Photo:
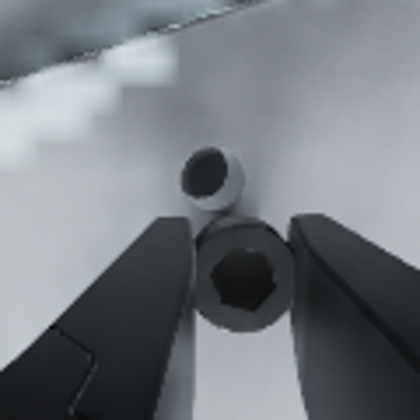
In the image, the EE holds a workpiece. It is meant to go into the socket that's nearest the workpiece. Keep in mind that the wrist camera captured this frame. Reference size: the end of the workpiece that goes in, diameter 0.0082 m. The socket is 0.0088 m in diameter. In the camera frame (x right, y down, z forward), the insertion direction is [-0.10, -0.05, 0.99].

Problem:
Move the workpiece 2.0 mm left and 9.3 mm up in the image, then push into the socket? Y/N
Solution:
No. Tilt the workpiece's rear end 5° right, pivoting on its leading end. Then make that move, and slide it straight in.

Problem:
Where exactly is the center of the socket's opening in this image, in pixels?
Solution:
[212, 178]

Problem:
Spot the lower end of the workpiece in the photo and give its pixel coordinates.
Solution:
[226, 243]

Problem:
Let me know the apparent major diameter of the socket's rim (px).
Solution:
63 px

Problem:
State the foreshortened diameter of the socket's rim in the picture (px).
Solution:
61 px

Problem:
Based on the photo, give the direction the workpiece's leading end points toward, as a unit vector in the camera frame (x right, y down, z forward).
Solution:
[0.00, -0.02, 1.00]

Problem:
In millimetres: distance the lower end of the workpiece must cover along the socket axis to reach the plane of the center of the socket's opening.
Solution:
Can't tell exactly from nearly end-on: probably 0 to 10 mm. A look from the side would help.

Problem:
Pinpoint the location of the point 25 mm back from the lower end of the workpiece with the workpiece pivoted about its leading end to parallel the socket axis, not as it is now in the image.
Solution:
[261, 279]

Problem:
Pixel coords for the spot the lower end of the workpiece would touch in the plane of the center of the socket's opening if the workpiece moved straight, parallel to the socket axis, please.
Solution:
[226, 242]
